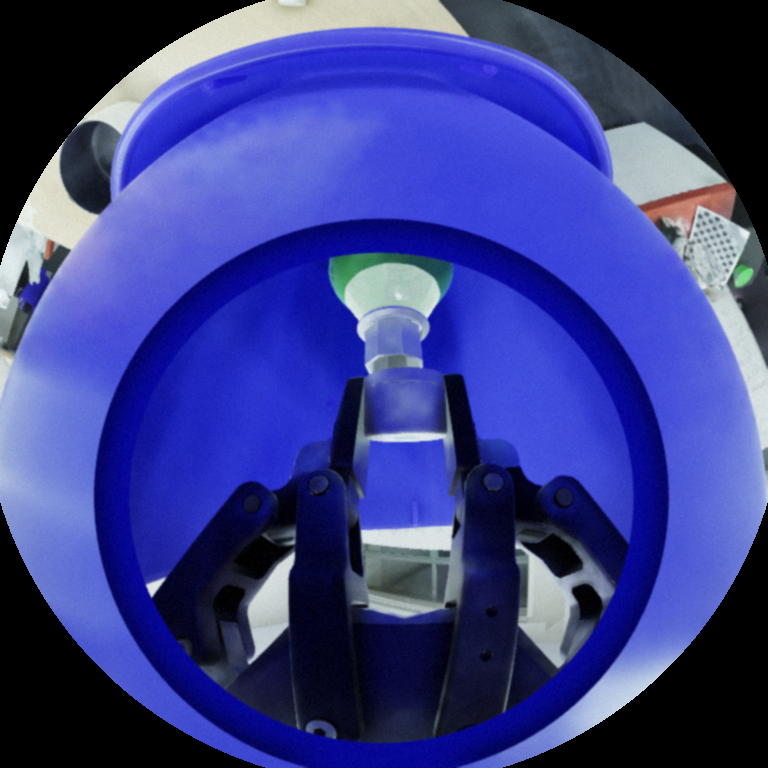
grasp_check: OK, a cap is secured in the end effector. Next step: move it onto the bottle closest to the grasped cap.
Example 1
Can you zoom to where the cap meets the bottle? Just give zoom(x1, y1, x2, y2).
zoom(310, 300, 500, 490)
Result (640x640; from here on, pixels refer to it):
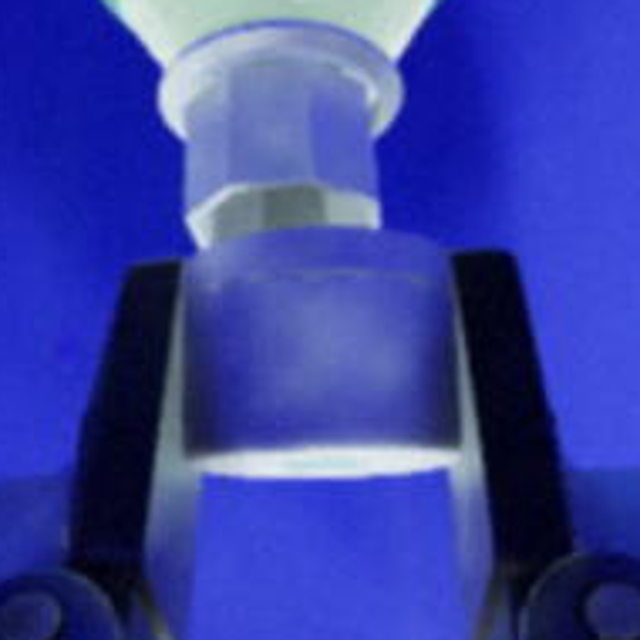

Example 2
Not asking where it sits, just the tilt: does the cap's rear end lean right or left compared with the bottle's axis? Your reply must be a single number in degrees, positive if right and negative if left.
-0.7

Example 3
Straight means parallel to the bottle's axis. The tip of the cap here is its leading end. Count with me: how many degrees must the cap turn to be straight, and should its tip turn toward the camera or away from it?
6.1 degrees, away from the camera.

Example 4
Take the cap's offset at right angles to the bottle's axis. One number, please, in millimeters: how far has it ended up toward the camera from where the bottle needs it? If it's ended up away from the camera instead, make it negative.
+10.9 mm

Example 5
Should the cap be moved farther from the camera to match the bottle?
Yes

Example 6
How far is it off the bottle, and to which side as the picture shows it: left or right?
3.7 mm to the right

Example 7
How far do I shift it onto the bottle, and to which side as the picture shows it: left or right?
3.7 mm to the left

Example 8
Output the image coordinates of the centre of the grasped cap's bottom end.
(319,271)

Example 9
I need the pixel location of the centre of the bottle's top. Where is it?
(285,227)

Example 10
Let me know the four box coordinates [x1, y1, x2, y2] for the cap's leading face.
[181, 221, 457, 309]

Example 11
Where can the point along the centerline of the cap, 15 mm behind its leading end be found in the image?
(323,410)

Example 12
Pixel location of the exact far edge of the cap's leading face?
(319,309)

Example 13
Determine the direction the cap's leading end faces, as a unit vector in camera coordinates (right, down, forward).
[-0.01, -0.95, 0.30]

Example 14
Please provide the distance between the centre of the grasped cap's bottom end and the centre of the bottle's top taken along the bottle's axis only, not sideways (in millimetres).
10.9 mm

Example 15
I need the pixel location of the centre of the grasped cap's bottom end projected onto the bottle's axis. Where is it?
(288,310)

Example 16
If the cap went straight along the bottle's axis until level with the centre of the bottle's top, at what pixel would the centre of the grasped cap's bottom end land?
(315,182)

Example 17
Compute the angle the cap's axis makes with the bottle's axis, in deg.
6.1°
